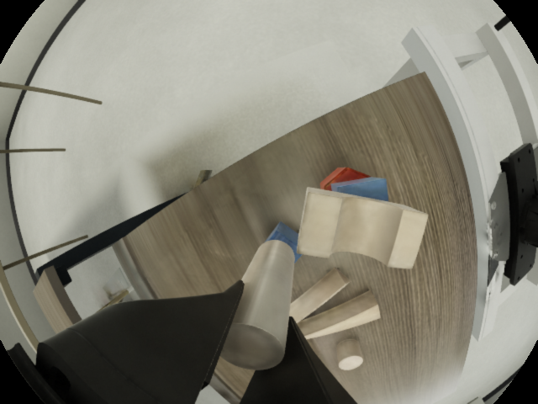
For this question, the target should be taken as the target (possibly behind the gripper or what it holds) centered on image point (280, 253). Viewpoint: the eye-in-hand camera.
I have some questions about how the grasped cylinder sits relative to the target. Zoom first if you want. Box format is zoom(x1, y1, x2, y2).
zoom(190, 210, 360, 380)
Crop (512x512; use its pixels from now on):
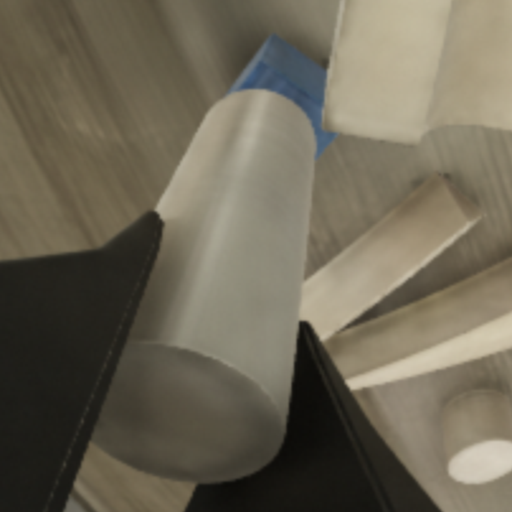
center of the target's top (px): [273, 131]
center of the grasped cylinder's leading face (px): [257, 143]
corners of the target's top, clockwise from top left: [260, 58], [349, 122], [285, 197], [200, 137]
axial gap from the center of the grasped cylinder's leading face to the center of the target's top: 14 mm
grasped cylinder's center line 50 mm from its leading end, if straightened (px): [218, 256]
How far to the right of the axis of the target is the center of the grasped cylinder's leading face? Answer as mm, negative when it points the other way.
-3
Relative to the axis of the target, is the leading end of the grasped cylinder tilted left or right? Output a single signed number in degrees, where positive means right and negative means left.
-1
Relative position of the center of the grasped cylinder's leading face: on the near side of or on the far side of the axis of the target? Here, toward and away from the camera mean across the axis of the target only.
near side
